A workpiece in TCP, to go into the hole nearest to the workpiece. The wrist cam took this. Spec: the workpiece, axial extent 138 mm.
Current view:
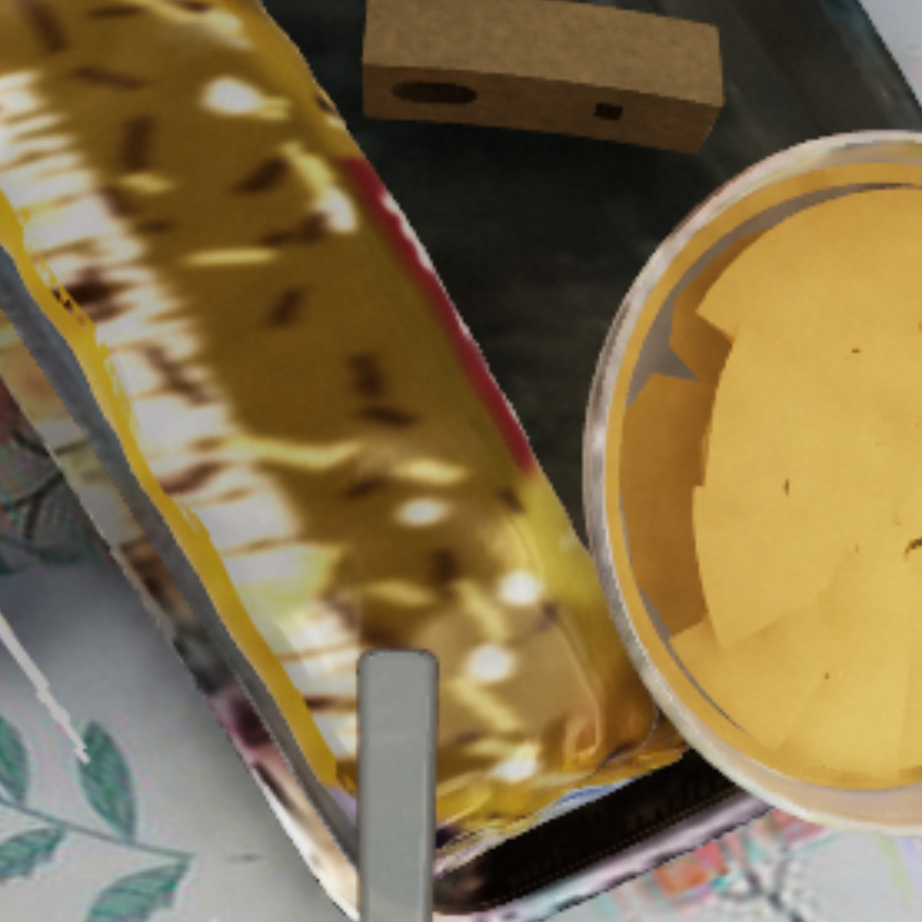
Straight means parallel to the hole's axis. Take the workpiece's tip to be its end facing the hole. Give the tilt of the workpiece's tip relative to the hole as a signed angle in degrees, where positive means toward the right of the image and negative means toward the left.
-4°

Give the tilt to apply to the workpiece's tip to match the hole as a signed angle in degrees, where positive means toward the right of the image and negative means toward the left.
+4°

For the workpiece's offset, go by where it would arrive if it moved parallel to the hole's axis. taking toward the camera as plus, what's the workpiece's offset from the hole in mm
+5.5 mm

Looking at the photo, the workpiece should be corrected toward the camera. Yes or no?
No
